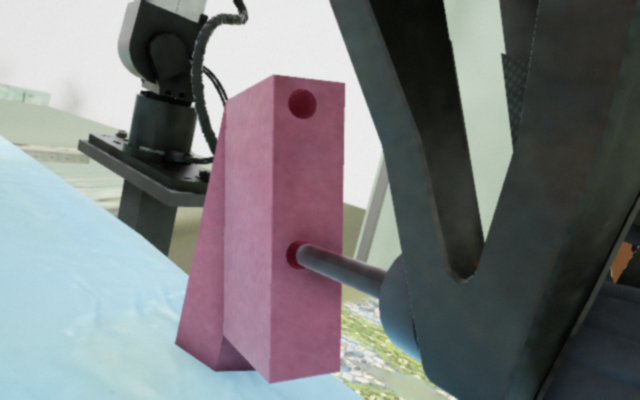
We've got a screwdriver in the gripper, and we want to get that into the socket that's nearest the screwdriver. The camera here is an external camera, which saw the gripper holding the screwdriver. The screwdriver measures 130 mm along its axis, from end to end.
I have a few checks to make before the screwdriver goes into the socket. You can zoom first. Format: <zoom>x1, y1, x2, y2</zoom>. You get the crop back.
<zoom>260, 200, 370, 310</zoom>
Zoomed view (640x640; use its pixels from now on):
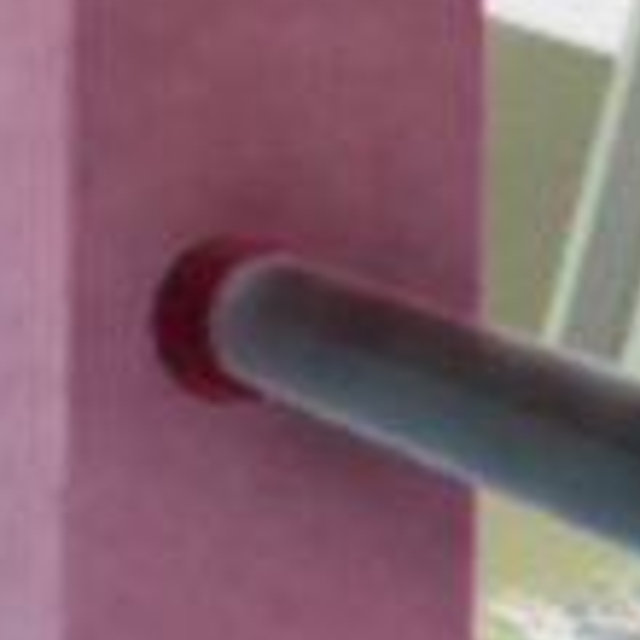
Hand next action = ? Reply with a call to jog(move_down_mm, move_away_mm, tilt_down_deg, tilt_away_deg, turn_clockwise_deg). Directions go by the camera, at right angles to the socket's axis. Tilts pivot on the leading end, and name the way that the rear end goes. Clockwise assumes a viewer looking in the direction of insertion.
jog(0.5, -0.1, -2, 1, 0)
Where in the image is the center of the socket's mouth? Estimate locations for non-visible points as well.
[235, 318]
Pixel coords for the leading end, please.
[257, 315]
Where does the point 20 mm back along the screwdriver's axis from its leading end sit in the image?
[440, 389]
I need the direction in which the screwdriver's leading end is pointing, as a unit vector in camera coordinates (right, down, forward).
[-0.41, -0.06, 0.91]
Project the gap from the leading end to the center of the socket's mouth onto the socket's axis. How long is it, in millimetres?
2.1 mm
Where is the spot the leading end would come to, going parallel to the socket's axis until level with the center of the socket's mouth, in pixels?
[239, 310]
